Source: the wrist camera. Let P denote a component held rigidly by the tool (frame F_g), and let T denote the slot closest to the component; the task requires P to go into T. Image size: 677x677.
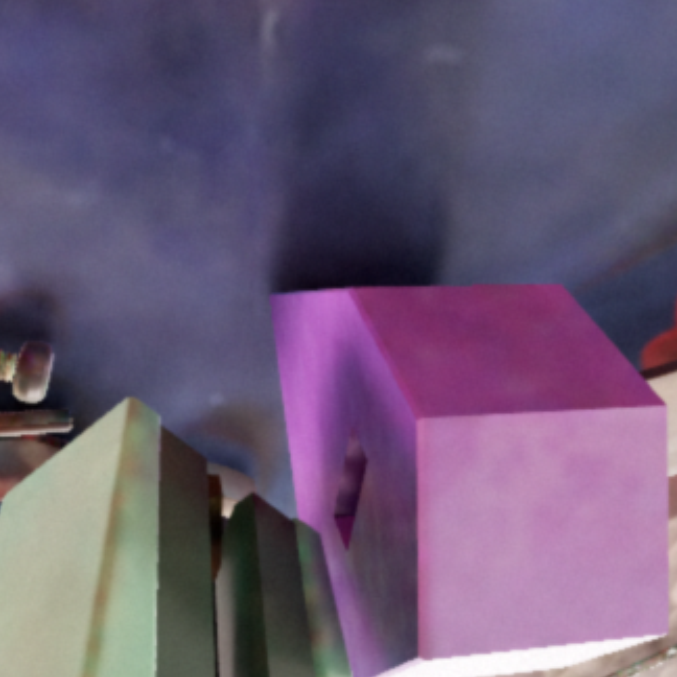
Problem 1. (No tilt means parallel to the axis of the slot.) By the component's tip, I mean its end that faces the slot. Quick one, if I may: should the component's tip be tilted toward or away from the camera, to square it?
Away
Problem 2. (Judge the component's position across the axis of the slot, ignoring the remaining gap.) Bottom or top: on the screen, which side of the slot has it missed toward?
bottom
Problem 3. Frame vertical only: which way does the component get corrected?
Toward the top
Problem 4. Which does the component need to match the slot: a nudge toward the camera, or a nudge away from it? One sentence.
It needs a nudge toward the camera.
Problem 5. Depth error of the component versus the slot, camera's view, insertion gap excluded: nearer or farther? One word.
farther
